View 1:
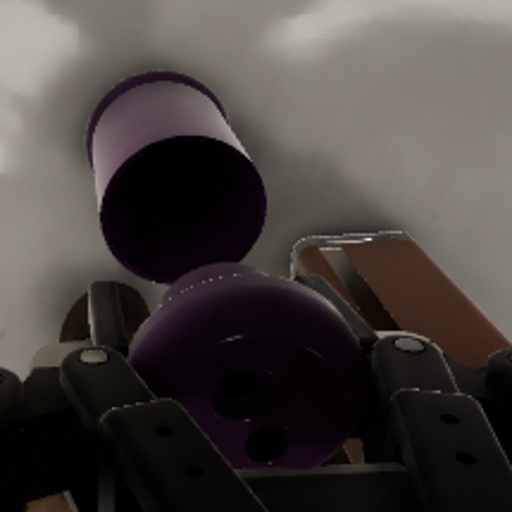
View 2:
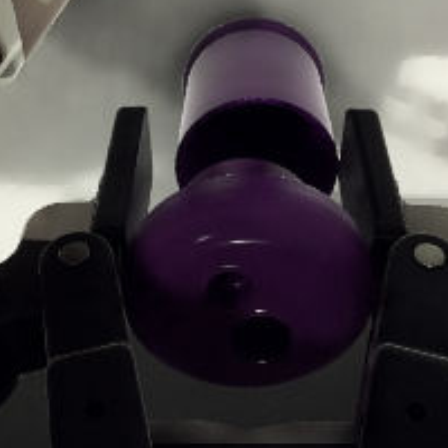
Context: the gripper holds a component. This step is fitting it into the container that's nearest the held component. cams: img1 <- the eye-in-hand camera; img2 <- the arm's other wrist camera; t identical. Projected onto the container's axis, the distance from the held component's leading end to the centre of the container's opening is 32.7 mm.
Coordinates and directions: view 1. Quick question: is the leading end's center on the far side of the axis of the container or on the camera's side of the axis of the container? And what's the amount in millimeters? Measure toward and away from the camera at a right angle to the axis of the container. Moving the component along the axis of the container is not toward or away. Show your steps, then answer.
View 1: leading end at (221, 320), container at (184, 214)
View 2: leading end at (244, 216), container at (256, 170)
Let g be the gap along the axis, d the offset away from view 1's camera, and s the offset to the right in view 1
s ≈ -0.2 mm
In view 1 it looks 24.4 mm out along the axis: 0.48 g + 0.88 d = 24.4
In view 2 it looks 9.6 mm out along the axis: 0.54 g - 0.8 d + 0.25 s = 9.6
Solving: g = 32.6 mm, d = 9.9 mm
Answer: 9.9 mm to the far side
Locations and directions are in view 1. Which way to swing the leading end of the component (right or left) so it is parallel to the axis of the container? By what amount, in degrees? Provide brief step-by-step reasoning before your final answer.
Leading end at (221, 320)
30 mm back along its center line: (252, 417)
If it were straight, that would be at (255, 417)
The difference has a component of 2.9 px left
At about 5.59 px/mm, that's 2.9 / 5.59 = 0.5 mm
Its rear end leans asin(0.5 / 30) = 1° that way, so its leading end points right
Answer: 1° left
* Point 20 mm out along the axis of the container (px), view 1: (198, 253)
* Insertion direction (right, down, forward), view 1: [-0.07, -0.41, 0.91]
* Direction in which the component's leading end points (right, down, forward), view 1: [-0.05, -0.41, 0.91]
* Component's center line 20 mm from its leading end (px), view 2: (247, 280)
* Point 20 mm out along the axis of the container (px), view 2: (258, 216)
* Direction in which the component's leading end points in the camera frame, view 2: [0.00, -0.53, 0.85]
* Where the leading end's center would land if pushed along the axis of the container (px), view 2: (244, 139)
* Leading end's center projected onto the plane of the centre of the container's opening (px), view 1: (194, 246)
